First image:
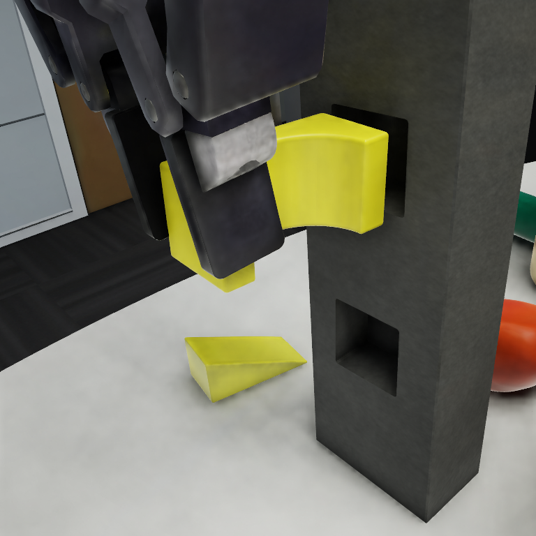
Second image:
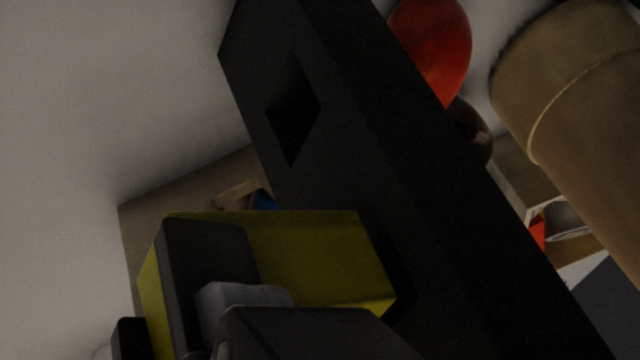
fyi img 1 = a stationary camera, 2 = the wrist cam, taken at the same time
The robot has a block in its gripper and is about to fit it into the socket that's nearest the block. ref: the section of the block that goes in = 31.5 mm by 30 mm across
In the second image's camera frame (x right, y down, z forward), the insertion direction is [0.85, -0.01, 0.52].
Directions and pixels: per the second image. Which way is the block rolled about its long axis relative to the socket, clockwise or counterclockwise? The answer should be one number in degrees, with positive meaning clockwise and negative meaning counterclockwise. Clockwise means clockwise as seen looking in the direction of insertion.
+1

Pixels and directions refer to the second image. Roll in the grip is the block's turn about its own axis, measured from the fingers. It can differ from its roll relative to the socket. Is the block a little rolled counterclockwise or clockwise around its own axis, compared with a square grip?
Clockwise

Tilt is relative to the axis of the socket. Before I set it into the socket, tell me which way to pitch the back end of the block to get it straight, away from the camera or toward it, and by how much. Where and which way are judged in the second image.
Away from the camera by 3°

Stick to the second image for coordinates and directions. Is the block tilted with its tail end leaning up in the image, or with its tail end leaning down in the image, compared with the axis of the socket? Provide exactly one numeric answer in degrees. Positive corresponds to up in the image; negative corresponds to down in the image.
0

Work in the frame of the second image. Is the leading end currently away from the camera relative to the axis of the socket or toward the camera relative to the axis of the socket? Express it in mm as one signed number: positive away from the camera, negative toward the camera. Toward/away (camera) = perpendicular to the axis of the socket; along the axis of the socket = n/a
0

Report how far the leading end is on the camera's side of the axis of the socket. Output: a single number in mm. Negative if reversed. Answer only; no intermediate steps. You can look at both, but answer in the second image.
0
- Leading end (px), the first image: (353, 168)
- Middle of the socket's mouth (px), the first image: (366, 160)
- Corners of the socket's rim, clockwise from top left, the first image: (329, 101), (408, 120), (404, 221), (332, 194)
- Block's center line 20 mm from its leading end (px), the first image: (305, 186)
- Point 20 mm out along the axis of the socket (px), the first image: (322, 180)
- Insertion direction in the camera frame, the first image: [0.75, -0.39, 0.53]
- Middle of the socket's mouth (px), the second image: (372, 278)
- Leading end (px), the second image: (353, 279)
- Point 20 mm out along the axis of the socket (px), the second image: (316, 284)
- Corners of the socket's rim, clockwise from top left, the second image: (373, 203), (421, 296), (370, 352), (331, 263)
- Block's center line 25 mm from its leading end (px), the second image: (282, 286)
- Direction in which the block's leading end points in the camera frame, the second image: [0.82, 0.01, 0.57]
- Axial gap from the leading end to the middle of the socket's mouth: 7 mm
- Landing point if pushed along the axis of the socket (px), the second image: (371, 277)
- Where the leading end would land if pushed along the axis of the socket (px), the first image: (366, 162)
